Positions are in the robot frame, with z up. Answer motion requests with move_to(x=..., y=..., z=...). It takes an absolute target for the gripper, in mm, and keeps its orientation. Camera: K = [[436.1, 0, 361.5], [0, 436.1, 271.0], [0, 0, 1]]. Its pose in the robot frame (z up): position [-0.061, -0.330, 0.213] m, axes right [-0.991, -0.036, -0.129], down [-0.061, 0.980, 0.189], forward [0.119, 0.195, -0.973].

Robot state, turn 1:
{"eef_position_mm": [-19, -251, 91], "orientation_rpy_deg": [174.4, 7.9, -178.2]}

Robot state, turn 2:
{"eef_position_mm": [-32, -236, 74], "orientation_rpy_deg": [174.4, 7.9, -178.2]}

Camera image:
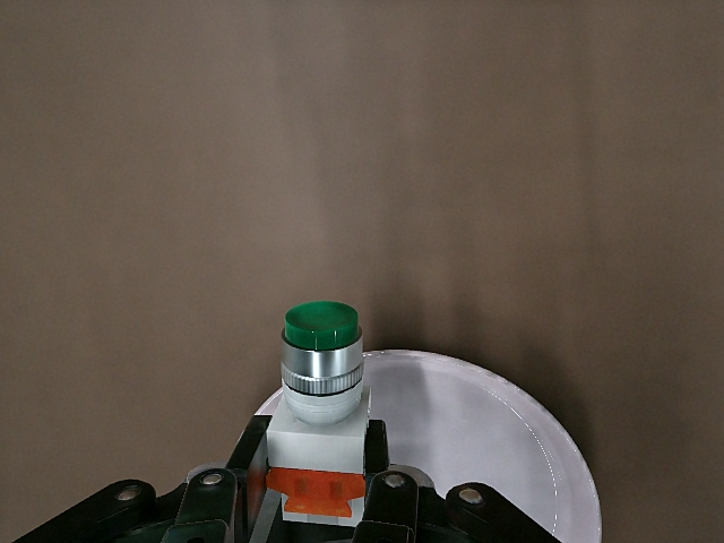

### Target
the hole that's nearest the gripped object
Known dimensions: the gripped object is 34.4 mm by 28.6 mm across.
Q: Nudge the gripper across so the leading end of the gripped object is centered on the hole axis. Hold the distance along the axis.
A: move_to(x=-23, y=-234, z=62)
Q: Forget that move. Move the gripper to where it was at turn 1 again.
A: move_to(x=-19, y=-251, z=91)
